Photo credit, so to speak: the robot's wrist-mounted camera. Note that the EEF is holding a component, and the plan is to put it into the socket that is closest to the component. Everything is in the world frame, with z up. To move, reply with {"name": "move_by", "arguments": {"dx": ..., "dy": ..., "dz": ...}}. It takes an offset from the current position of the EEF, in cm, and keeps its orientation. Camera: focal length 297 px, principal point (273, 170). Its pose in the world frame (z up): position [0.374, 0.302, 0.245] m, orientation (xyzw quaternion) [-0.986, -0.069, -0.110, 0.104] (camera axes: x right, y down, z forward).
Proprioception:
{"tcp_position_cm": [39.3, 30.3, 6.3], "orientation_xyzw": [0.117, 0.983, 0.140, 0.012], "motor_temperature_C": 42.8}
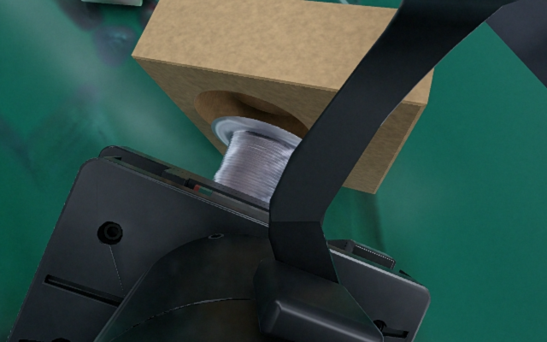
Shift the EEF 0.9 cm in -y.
{"name": "move_by", "arguments": {"dx": 0.0, "dy": -0.9, "dz": 0.0}}
